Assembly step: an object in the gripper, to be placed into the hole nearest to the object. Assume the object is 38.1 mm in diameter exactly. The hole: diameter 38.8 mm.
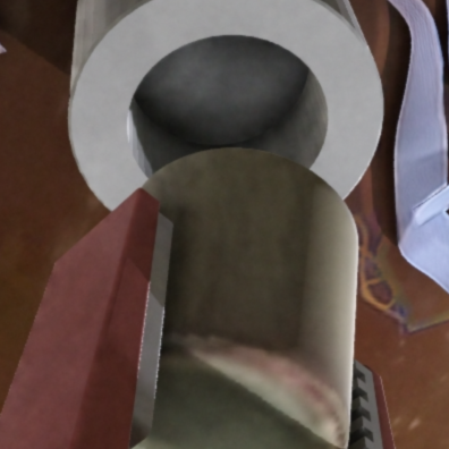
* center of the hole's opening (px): (228, 126)
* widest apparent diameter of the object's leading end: 229 px
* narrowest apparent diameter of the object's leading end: 169 px
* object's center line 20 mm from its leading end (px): (228, 322)
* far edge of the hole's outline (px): (241, 207)
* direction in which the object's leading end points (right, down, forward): [0.10, -0.65, 0.75]
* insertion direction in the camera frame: [-0.11, -0.58, 0.81]
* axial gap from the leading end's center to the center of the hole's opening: 34 mm
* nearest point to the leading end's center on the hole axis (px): (246, 232)
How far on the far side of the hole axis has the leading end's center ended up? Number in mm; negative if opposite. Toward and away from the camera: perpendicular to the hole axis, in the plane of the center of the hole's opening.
0
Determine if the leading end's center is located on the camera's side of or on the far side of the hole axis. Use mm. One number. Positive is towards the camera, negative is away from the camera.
0
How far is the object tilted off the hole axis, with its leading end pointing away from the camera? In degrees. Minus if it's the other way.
-4
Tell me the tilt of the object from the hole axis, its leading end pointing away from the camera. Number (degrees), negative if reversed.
-4
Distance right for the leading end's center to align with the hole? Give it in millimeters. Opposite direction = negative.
0
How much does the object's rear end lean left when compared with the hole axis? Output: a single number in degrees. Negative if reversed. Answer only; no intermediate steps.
+13
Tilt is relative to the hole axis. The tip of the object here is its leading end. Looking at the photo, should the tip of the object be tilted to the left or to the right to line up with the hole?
To the left.
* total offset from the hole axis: 1 mm
